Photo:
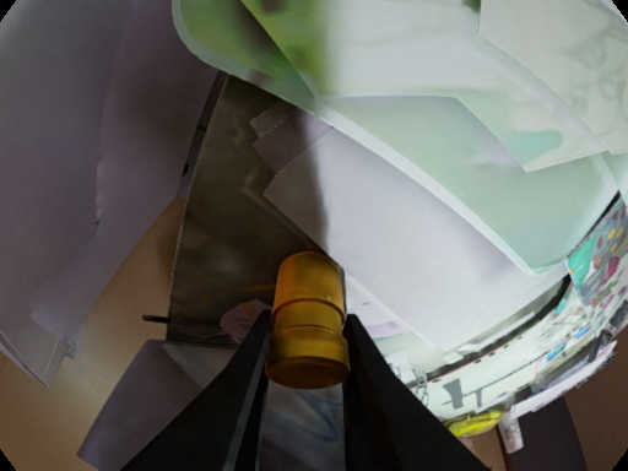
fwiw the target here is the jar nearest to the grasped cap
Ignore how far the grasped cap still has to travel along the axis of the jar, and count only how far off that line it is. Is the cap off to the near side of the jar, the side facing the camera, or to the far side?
far
